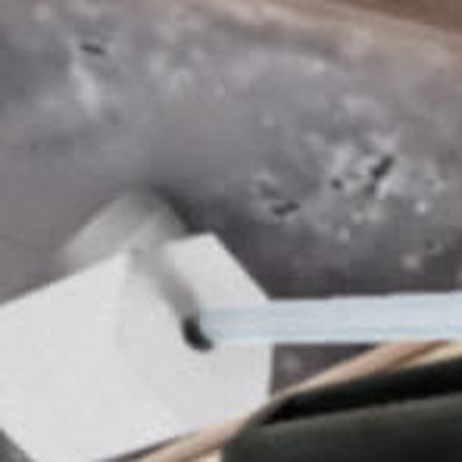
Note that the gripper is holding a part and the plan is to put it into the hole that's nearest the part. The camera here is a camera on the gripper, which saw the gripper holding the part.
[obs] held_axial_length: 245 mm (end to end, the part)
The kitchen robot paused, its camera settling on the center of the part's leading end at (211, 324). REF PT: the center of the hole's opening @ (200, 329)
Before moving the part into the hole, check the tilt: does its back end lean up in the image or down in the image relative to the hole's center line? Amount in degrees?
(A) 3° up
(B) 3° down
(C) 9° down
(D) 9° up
C
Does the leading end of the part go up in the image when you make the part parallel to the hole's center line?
No
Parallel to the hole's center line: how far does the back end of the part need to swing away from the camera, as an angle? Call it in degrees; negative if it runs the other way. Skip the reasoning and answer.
+11
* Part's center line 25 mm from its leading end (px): (286, 321)
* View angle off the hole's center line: 40°
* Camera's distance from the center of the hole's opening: 35.1 cm
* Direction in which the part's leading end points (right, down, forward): [-0.68, 0.07, 0.73]
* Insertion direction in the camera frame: [-0.75, 0.27, 0.61]
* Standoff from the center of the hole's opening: 3 mm
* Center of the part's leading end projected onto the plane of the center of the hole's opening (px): (200, 328)
